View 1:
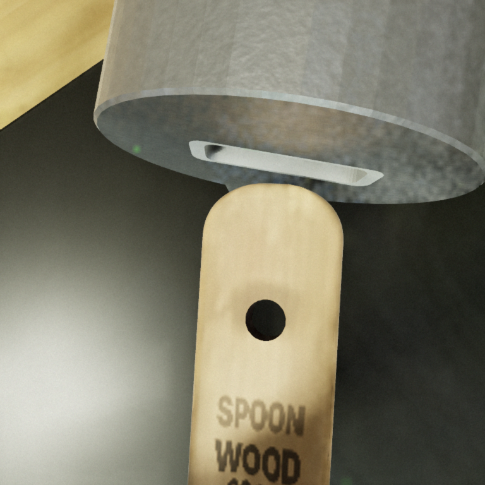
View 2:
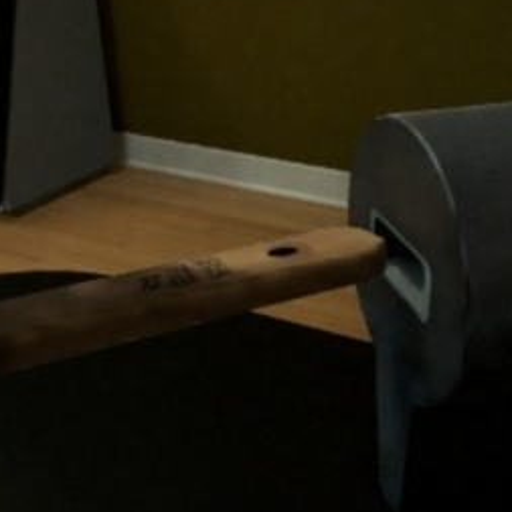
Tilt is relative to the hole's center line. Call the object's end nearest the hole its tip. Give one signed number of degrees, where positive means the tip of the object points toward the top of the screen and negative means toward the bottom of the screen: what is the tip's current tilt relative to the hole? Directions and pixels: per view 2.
3
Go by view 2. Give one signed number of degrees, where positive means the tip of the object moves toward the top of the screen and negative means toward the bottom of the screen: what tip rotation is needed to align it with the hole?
-3
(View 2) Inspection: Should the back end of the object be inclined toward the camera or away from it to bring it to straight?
The back end should be inclined 5° away from the camera.
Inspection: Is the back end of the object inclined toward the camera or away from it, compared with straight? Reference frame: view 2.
The back end is inclined 5° toward the camera.
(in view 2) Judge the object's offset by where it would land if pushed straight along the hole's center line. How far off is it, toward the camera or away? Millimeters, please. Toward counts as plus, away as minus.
+1.0 mm
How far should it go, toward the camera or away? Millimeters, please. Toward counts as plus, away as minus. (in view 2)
-1.0 mm
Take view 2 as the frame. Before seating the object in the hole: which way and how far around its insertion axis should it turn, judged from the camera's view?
clockwise 12°
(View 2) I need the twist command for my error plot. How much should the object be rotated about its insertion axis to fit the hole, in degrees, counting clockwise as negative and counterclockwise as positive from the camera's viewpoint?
-12°
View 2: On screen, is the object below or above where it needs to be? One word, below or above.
above
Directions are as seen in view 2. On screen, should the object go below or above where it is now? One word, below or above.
below
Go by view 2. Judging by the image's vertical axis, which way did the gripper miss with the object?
Up
